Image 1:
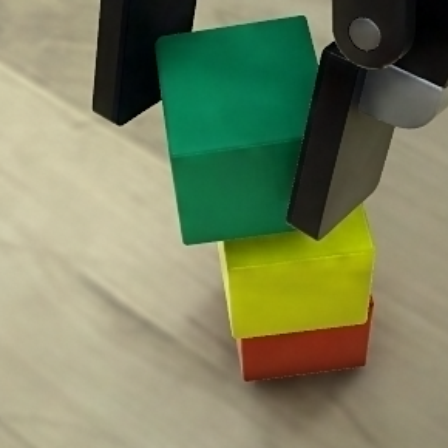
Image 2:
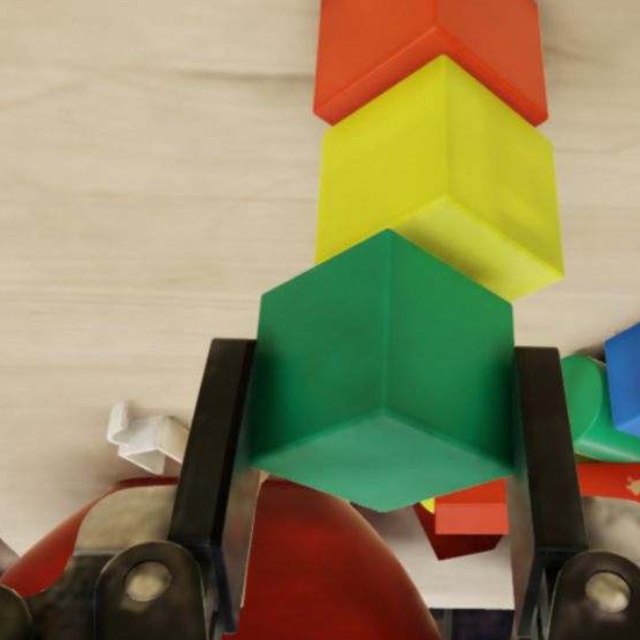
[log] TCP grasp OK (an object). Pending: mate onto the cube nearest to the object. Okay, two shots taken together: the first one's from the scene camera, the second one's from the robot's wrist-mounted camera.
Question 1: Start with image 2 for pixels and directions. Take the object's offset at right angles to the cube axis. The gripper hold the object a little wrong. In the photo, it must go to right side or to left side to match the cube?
Right side
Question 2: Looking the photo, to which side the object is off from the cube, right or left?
Left
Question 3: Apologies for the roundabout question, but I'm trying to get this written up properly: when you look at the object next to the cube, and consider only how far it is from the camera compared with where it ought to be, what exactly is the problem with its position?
It's too far from the camera
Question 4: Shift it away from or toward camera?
Toward
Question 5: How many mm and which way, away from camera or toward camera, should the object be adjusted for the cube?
2 mm toward the camera.
